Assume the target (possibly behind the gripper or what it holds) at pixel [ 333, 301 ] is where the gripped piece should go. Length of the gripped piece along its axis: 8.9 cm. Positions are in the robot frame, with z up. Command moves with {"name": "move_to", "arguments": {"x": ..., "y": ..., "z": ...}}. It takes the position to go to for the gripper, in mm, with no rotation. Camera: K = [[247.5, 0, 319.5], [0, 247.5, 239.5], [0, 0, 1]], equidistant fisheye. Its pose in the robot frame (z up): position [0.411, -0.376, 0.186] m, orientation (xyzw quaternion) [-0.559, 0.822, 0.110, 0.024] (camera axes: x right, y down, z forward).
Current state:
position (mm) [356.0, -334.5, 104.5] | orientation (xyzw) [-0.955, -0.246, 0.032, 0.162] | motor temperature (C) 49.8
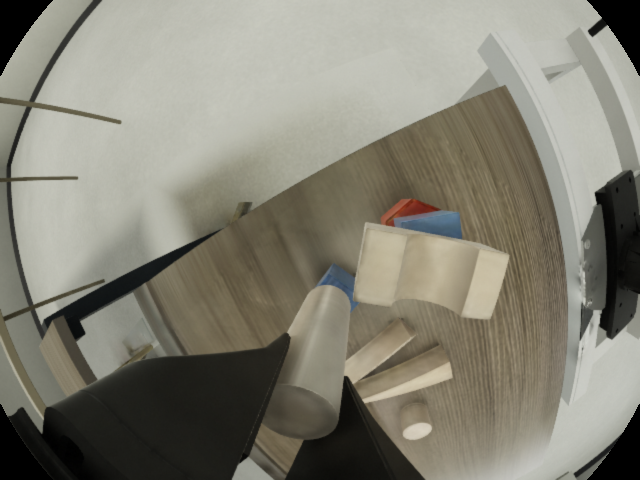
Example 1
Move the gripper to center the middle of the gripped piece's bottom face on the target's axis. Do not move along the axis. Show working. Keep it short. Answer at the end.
Now at [356.0, -334.5, 104.5]
Move by [-3.0, -1.5, 0.0]
x: 356.0 - 3.0 = 353.0
y: -334.5 - 1.5 = -336.0
z: 104.5 + 0.0 = 104.5
Final answer: {"name": "move_to", "arguments": {"x": 353.0, "y": -336.0, "z": 104.5}}
